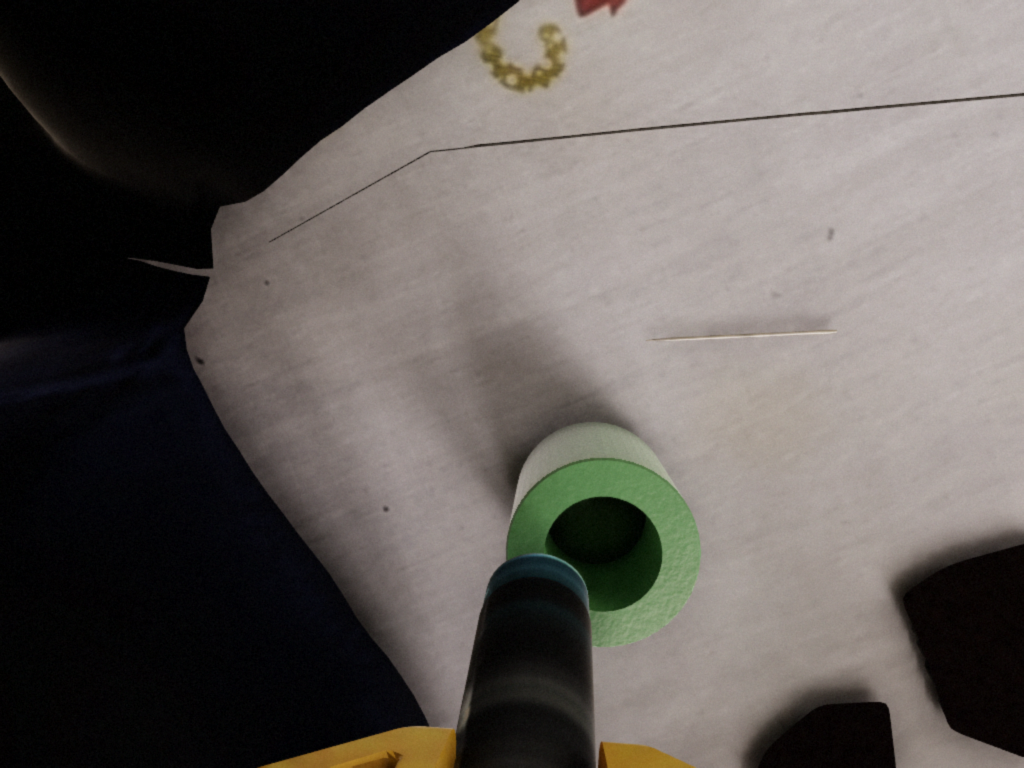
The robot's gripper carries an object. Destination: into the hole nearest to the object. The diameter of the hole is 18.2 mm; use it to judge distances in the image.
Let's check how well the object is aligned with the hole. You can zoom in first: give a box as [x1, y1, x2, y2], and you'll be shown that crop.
[310, 348, 730, 768]
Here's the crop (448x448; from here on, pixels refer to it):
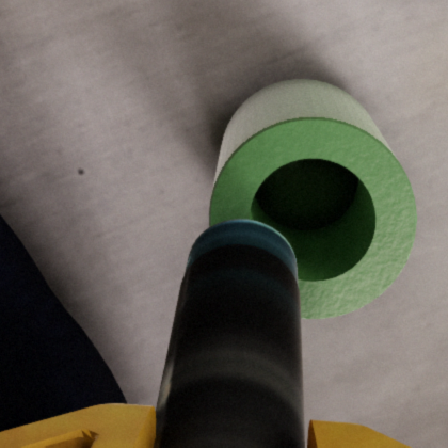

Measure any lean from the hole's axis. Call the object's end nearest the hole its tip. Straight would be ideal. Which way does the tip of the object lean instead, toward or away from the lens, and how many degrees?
Toward the lens, 14°

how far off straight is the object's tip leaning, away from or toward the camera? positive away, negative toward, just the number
-14°

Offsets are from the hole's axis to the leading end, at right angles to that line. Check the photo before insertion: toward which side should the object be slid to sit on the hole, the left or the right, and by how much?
The right, 10.2 mm

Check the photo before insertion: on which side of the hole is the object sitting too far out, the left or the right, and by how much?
The left, 10.2 mm

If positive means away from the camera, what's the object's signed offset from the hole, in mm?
+3.1 mm

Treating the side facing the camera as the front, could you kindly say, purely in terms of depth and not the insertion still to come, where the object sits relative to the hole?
Behind it

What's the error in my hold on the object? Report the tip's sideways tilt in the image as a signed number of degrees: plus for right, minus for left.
2°

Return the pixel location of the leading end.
[242, 266]

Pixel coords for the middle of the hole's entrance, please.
[312, 220]

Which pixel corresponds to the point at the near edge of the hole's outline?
[309, 158]

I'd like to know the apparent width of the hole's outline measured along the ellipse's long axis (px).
126 px

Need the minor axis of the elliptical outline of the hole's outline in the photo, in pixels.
122 px

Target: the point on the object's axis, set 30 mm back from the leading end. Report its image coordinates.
[229, 427]

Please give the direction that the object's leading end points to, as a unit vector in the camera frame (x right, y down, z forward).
[0.07, -0.34, 0.94]

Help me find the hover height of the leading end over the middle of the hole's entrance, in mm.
9.5 mm

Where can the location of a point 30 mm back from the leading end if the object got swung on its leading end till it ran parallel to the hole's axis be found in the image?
[236, 365]

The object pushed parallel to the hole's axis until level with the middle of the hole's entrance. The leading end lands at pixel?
[243, 244]

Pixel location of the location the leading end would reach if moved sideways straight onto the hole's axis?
[316, 240]

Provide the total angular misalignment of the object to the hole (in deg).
14°
